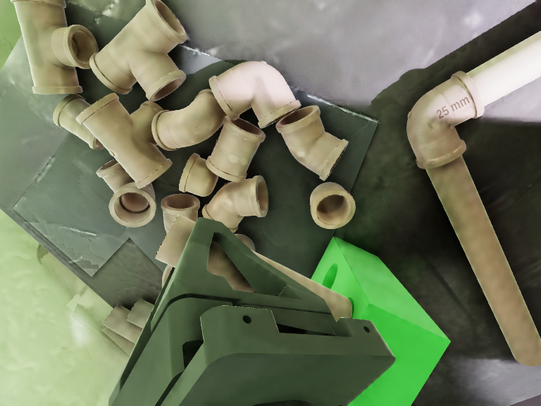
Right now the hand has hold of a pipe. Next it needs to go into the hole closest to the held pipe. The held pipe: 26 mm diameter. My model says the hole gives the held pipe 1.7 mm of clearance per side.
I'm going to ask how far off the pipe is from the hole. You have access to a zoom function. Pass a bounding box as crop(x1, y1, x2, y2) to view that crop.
crop(200, 206, 400, 406)
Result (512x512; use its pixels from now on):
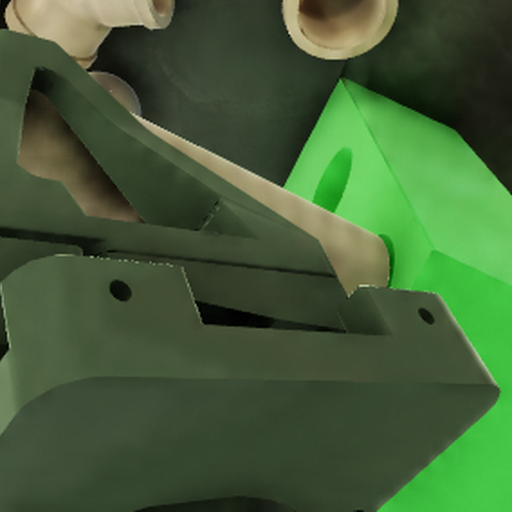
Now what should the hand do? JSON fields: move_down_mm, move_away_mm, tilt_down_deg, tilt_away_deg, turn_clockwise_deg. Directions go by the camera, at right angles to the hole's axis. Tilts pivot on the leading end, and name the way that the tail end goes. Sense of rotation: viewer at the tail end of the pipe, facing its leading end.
{"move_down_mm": 0.5, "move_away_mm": 1.6, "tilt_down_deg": 1, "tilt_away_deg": 9, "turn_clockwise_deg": 0}
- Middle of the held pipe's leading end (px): (355, 288)
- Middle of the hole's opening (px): (362, 294)
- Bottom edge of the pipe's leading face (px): (333, 344)
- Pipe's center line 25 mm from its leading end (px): (262, 244)
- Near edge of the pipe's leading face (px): (383, 302)
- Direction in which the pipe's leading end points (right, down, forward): [0.87, 0.46, 0.17]
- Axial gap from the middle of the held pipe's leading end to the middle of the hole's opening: 2.5 mm
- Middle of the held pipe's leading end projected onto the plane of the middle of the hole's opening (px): (365, 293)
